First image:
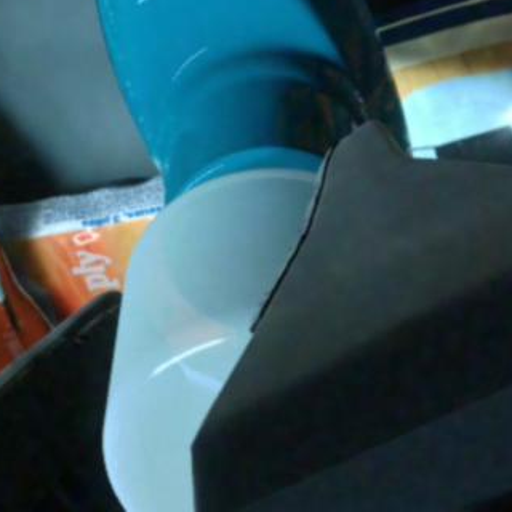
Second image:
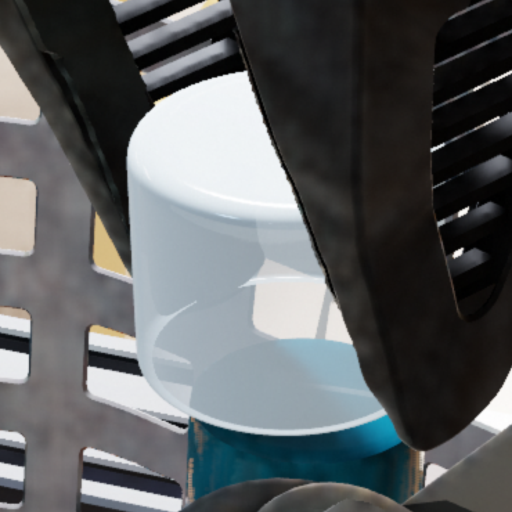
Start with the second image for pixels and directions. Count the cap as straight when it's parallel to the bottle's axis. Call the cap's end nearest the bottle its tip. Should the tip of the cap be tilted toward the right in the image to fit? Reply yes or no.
no
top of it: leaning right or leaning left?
left
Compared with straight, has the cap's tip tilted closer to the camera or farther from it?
Farther from the camera.
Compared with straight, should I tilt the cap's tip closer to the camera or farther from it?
Closer to the camera.
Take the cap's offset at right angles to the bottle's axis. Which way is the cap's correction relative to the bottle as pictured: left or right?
Right
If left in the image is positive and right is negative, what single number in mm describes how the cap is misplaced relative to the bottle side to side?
+2.3 mm
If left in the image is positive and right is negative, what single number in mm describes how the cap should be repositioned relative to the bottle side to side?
-2.3 mm
